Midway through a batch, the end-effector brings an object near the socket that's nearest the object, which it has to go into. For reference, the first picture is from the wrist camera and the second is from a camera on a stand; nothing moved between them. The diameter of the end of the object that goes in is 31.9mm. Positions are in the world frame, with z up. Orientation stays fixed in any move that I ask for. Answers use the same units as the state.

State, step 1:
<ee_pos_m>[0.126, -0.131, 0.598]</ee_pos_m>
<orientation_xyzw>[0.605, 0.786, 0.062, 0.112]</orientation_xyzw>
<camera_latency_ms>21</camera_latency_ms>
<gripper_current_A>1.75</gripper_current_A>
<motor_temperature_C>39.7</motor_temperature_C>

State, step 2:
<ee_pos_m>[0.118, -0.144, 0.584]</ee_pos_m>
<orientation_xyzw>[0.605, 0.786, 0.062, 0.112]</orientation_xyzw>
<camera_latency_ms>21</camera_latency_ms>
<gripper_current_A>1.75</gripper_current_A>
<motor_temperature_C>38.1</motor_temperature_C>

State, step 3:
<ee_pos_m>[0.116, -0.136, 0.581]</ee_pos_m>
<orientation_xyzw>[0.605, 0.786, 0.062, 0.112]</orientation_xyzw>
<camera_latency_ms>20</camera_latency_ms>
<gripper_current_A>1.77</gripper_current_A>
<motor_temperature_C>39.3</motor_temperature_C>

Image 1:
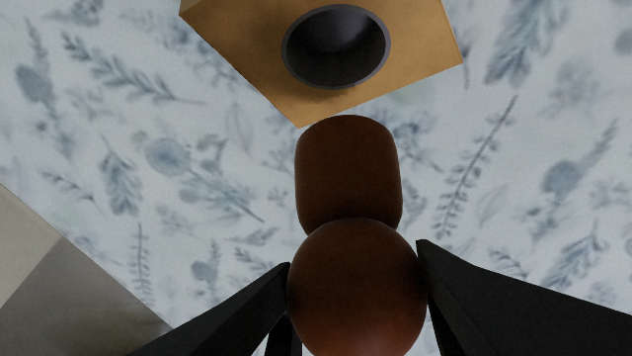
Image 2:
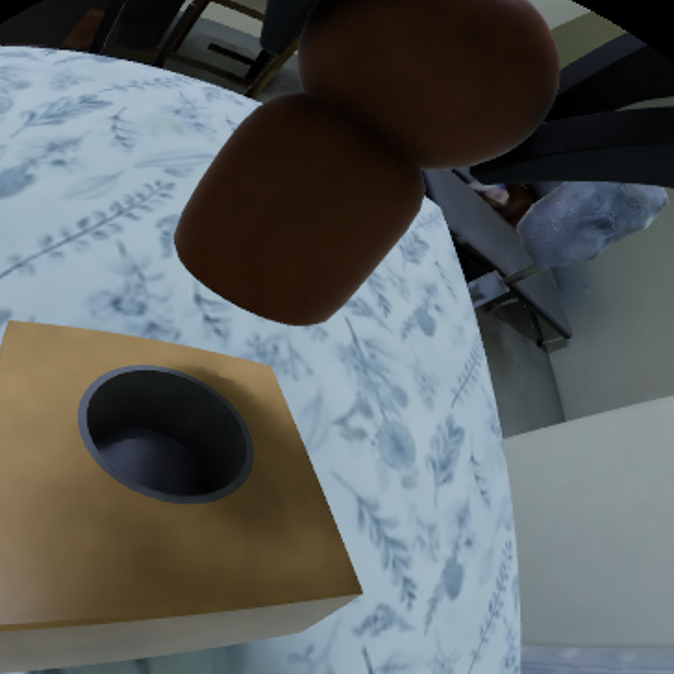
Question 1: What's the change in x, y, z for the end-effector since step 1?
[-0.010, -0.005, -0.017]

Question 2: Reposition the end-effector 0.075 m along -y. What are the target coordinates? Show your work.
Now at [0.116, -0.136, 0.581]
Move by [0.000, -0.075, 0.000]
x: 0.116 + 0.000 = 0.116
y: -0.136 - 0.075 = -0.211
z: 0.581 + 0.000 = 0.581
=> [0.116, -0.211, 0.581]
